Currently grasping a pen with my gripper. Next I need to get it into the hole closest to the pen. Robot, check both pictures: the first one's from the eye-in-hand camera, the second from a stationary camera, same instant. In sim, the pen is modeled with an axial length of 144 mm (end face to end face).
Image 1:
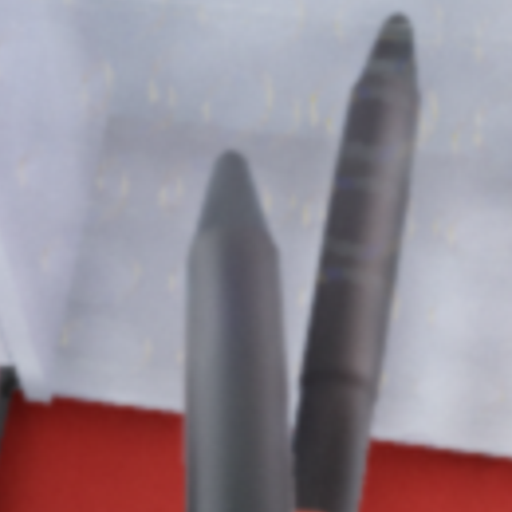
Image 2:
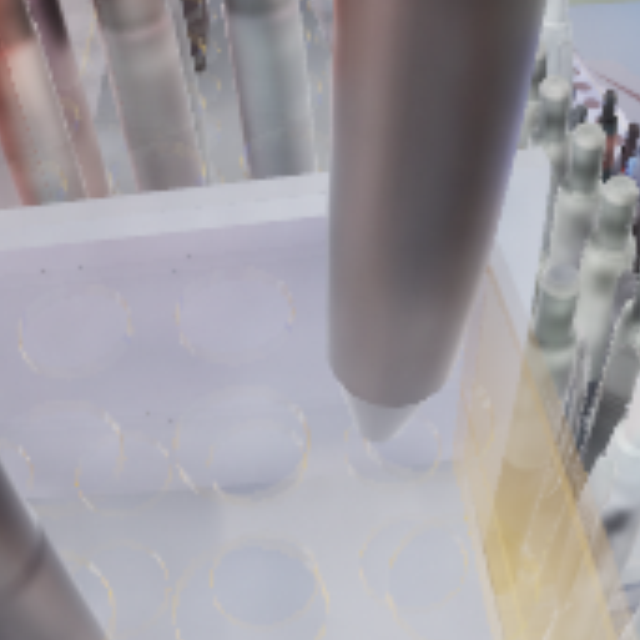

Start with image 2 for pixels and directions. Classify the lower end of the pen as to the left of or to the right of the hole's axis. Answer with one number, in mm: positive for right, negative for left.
-5
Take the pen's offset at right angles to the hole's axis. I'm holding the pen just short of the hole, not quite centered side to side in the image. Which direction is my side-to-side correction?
Rightward.
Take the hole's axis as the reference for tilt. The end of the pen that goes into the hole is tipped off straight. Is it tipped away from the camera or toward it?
away
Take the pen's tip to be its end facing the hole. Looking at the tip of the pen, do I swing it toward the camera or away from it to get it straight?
Toward
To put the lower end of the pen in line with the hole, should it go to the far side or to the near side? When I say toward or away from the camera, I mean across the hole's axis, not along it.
far side
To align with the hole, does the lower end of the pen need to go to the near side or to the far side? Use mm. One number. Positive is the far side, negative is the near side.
4
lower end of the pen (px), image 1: (230, 157)
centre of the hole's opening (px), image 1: (209, 100)
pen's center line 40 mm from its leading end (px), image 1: (238, 487)
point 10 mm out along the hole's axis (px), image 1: (193, 179)
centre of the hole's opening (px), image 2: (428, 415)
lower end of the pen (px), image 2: (377, 428)
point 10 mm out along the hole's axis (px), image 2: (436, 343)
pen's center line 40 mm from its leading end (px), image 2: (431, 76)
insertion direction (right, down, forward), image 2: [0.12, 0.80, 0.59]
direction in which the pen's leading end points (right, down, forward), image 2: [0.09, 0.68, 0.73]
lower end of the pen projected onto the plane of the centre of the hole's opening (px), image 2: (376, 445)
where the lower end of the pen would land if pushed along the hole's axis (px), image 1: (234, 138)
